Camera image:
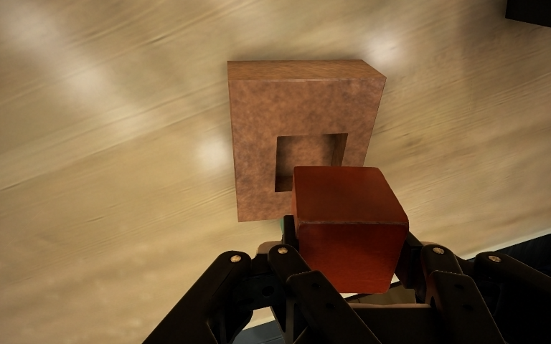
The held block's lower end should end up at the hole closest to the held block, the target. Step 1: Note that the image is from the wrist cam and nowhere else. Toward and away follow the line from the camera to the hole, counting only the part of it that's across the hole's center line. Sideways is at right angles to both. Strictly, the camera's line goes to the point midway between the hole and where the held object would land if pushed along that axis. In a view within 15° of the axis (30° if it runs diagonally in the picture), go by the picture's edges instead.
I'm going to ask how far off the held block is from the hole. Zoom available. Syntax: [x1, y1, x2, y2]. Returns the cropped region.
[210, 90, 430, 310]
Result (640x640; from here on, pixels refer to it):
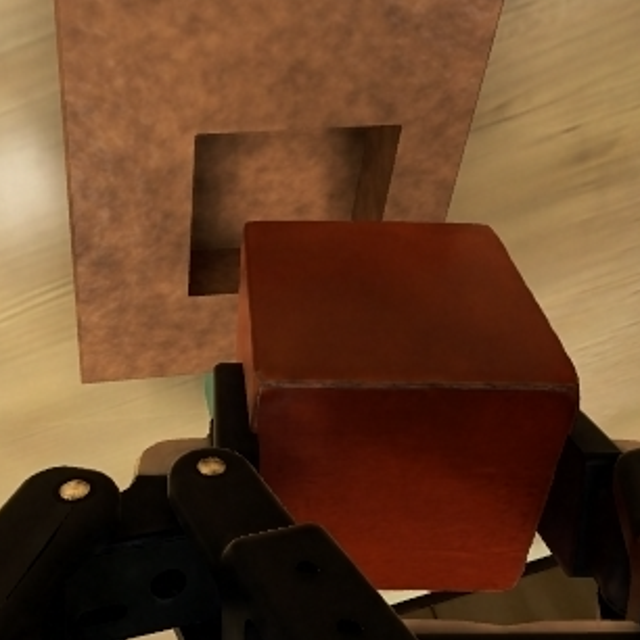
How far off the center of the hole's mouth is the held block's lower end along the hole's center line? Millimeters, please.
41.6 mm
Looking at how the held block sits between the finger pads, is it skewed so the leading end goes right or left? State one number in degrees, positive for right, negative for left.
0
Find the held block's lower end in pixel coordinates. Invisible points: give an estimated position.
(352,317)
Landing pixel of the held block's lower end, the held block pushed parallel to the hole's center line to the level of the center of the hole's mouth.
(303,210)
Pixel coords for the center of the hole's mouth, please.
(289,215)
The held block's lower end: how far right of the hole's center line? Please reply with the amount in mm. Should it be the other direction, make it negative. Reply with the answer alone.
+4.0
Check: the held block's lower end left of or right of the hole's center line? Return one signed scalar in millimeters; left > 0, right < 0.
-4.0
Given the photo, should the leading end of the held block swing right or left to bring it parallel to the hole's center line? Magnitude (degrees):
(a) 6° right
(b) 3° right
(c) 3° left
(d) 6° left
d
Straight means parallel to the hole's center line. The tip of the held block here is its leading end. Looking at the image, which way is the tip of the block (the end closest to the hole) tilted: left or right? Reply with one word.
right
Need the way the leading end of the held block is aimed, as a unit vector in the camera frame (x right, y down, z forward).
[0.01, -0.52, 0.85]
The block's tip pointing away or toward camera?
away
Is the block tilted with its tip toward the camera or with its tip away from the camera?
It's tilted 9° with its tip away from the camera.
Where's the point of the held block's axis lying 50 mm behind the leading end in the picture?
(400,498)
